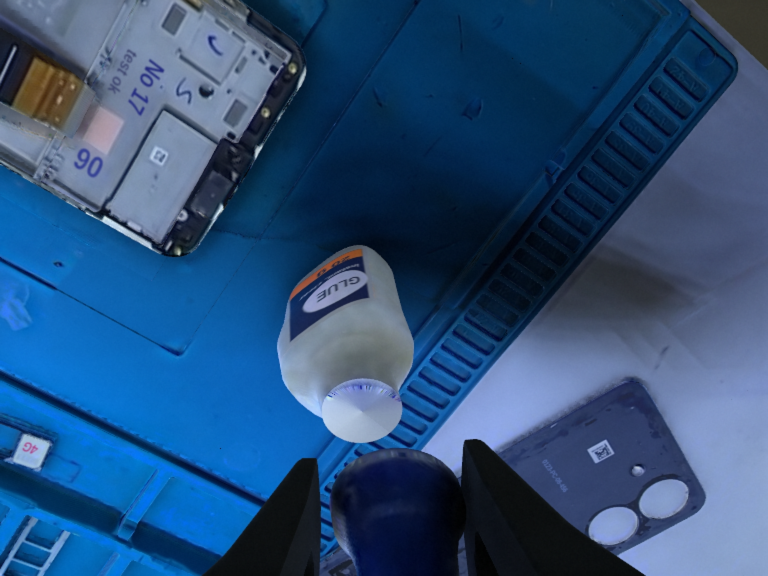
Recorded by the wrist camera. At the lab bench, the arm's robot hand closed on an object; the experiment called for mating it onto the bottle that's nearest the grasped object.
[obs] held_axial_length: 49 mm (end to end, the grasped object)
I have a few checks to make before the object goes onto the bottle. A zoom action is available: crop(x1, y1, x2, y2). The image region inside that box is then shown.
crop(200, 206, 570, 576)
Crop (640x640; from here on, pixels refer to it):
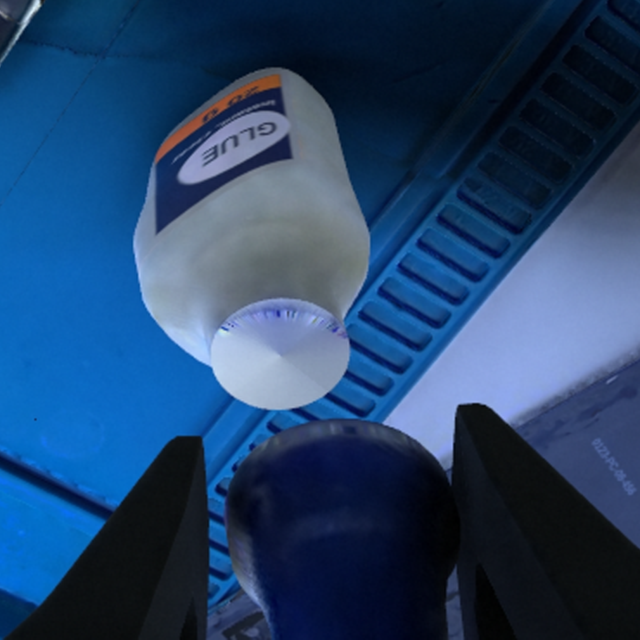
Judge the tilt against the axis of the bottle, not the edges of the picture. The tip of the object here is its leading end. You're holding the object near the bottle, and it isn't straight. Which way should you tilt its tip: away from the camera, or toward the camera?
toward
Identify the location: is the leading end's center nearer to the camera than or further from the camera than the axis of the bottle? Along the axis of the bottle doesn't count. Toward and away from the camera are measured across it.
nearer
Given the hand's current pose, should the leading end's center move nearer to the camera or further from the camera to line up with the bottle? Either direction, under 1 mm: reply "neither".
further
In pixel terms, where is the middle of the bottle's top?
(279, 356)
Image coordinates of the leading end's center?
(338, 506)
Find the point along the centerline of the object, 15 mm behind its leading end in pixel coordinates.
(355, 615)
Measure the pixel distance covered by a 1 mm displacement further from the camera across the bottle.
6.7
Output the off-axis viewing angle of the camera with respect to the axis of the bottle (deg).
33 degrees
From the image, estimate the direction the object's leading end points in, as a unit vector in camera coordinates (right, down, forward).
[-0.08, -0.33, 0.94]
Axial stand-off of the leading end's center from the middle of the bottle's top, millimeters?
32.7 mm
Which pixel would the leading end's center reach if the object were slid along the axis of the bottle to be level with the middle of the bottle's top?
(312, 331)
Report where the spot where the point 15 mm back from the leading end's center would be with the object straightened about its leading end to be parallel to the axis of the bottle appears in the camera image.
(355, 622)
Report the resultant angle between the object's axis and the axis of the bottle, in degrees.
3 degrees
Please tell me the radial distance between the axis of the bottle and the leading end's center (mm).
5.5 mm
